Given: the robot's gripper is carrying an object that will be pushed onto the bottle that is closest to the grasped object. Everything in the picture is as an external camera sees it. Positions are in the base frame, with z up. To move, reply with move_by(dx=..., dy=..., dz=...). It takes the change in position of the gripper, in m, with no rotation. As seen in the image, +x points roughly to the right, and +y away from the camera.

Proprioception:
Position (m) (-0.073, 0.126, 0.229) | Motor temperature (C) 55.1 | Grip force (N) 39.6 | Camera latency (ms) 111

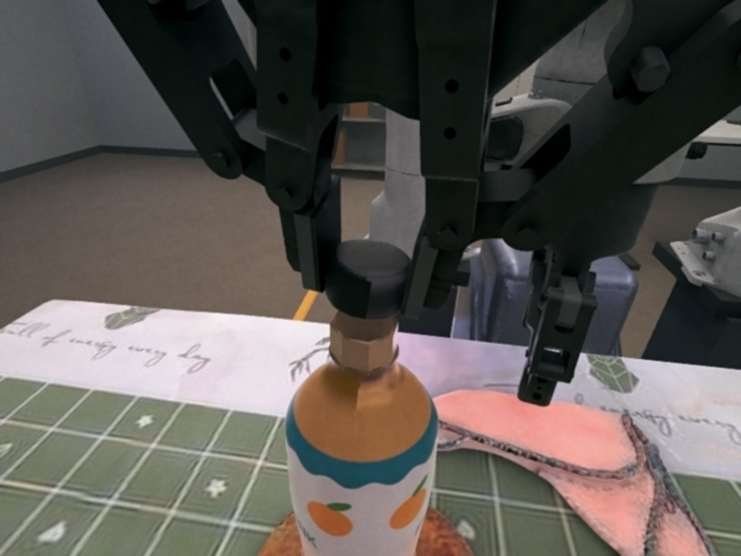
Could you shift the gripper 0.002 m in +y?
move_by(dx=0.000, dy=0.002, dz=0.000)
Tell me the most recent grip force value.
39.6 N
